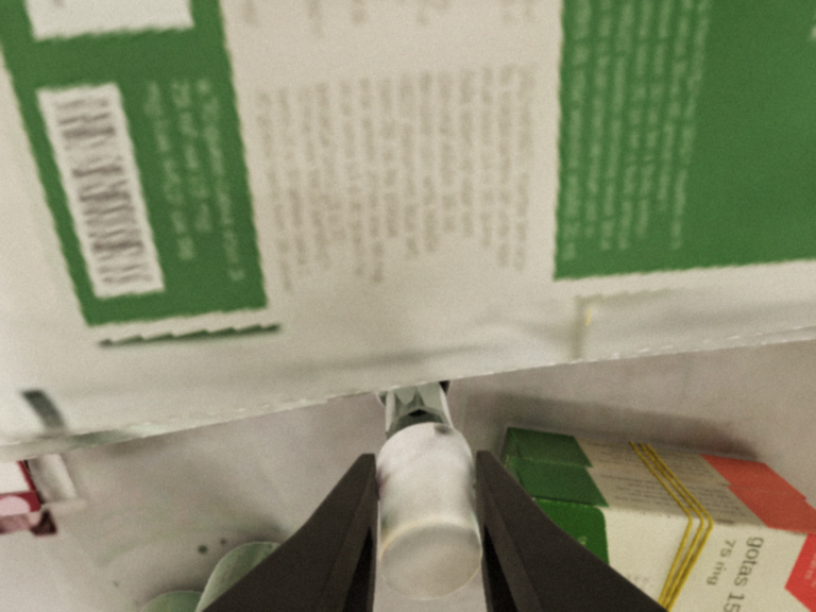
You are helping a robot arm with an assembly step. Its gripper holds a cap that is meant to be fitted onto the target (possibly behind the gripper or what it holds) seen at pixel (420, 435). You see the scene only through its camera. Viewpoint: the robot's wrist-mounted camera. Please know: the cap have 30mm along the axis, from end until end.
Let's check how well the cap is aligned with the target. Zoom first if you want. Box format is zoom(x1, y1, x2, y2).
zoom(300, 320, 540, 560)
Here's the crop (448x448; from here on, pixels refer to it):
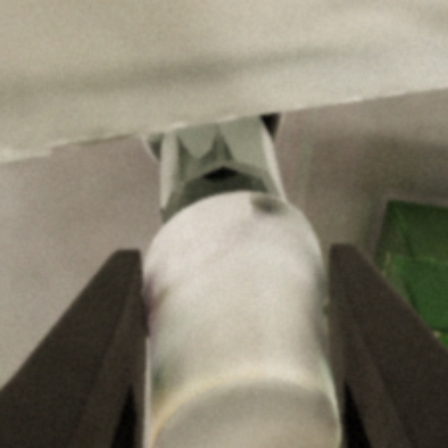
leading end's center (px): [230, 263]
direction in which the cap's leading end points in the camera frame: [-0.02, -0.32, 0.95]
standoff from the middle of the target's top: 15.0 mm
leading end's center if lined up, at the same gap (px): [230, 278]
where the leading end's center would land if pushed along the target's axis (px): [224, 202]

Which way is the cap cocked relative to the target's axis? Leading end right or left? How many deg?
right, 1°

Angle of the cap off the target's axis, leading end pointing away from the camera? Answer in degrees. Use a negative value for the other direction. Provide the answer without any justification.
-3

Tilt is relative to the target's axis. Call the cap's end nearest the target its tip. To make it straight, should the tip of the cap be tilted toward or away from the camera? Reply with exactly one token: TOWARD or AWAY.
AWAY

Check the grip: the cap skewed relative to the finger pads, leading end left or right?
left

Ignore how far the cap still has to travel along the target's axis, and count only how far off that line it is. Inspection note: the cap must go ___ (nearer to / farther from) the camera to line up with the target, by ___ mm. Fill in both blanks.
Farther from, 2.0 mm

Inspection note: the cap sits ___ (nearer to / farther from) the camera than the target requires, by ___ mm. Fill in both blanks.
Nearer to, 2.0 mm
